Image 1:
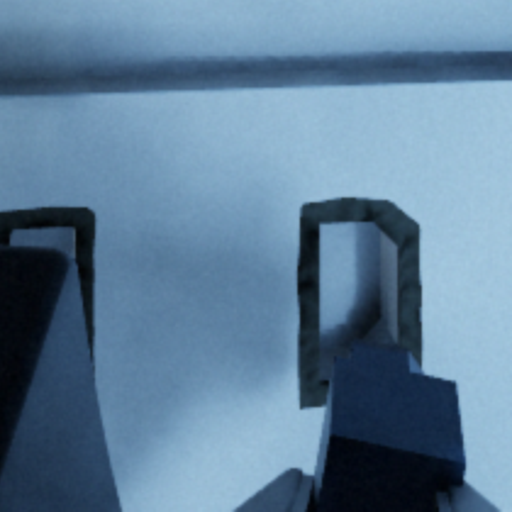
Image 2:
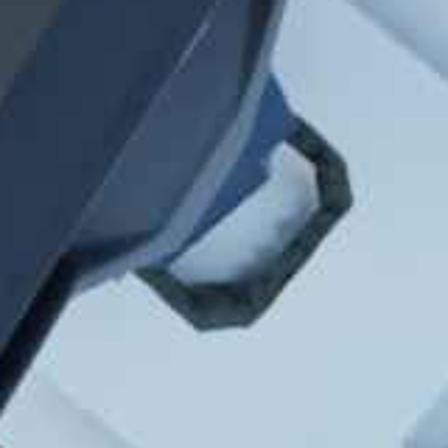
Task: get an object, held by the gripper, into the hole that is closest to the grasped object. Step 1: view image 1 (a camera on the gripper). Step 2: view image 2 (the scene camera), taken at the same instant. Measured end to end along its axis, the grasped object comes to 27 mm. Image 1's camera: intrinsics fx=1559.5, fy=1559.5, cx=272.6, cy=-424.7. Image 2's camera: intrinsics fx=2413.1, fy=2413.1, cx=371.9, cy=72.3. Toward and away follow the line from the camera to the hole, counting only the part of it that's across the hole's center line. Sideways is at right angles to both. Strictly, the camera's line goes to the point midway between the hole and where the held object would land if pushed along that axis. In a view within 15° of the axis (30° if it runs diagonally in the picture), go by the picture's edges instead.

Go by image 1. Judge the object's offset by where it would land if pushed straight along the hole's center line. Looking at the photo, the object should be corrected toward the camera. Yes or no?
Yes
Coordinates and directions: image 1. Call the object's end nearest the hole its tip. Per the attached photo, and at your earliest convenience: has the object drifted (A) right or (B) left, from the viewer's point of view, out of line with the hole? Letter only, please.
B
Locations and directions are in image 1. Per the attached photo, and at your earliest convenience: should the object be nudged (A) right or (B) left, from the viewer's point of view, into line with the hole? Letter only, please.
A
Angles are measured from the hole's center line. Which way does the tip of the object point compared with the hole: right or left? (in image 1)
Right
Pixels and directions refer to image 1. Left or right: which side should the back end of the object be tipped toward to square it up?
Right
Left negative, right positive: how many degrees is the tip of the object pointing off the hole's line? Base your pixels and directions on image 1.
12°
